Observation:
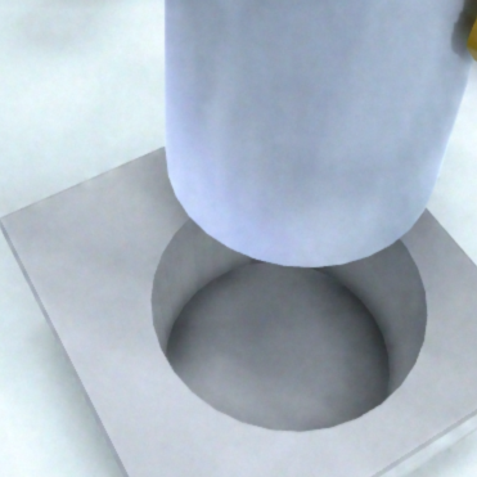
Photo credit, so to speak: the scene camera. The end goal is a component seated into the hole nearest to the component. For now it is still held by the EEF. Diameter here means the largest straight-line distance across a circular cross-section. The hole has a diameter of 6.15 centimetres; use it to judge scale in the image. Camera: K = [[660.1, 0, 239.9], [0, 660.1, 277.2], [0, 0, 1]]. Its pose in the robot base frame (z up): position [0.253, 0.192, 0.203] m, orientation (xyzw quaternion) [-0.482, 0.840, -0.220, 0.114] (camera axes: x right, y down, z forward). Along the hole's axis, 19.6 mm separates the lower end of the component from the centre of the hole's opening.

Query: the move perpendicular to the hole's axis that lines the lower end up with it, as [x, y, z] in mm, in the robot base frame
[-20.3, 13.9, 0.0]

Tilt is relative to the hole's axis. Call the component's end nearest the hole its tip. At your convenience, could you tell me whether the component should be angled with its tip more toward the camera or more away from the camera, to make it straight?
Away

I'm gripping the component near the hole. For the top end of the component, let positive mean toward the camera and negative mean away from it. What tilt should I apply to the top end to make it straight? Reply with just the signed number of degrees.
2

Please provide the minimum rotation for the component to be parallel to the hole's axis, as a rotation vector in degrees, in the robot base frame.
[-1, -1, 0]

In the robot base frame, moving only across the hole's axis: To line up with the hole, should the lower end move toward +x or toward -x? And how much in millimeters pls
20.3 mm -x

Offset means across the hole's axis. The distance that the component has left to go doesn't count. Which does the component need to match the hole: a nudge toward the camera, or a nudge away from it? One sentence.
It needs a nudge toward the camera.

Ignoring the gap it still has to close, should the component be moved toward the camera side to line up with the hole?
Yes

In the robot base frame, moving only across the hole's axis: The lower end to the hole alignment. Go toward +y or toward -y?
+y

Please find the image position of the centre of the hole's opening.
(289, 295)

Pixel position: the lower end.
(300, 152)

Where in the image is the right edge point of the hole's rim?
(427, 318)

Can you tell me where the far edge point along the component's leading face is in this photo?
(316, 61)

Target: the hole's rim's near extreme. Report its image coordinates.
(267, 429)

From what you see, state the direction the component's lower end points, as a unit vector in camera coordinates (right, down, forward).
[-0.02, 0.50, 0.86]

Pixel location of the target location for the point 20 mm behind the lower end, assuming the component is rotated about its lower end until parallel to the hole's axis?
(310, 84)

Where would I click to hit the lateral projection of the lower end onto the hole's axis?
(297, 250)

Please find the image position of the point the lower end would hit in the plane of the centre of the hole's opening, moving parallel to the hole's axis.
(292, 205)
